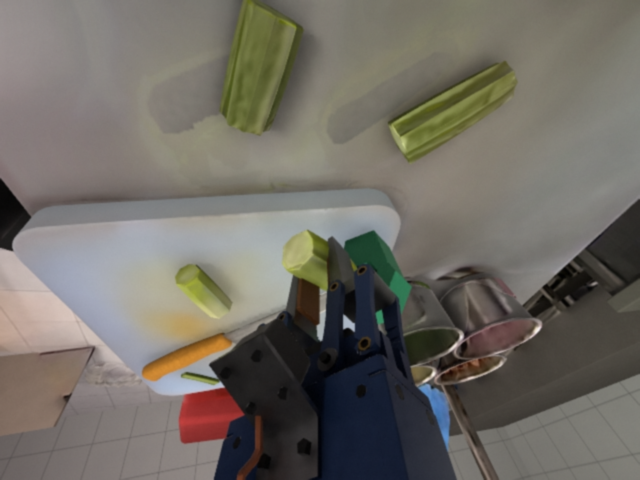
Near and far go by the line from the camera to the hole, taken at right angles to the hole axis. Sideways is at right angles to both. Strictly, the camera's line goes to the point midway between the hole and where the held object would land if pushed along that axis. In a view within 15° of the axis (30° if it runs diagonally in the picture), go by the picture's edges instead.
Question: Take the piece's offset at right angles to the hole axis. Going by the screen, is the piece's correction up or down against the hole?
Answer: The correction is up on the screen.
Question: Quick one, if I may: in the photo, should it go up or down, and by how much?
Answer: Up, 7.6 mm
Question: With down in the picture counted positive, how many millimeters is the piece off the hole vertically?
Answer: 7.6 mm
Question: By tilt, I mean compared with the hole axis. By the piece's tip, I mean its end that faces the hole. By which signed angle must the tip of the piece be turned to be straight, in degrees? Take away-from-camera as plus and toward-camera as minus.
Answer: -6°
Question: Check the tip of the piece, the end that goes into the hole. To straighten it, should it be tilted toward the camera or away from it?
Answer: Toward the camera
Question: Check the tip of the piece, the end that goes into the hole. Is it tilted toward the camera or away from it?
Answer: Away from it
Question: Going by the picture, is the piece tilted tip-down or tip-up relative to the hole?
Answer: tip-up
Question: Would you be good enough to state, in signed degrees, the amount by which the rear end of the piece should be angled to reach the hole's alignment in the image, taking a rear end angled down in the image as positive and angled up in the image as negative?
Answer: -3°
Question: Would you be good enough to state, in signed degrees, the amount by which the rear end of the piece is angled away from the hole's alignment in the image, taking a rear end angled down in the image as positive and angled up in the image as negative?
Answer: +3°
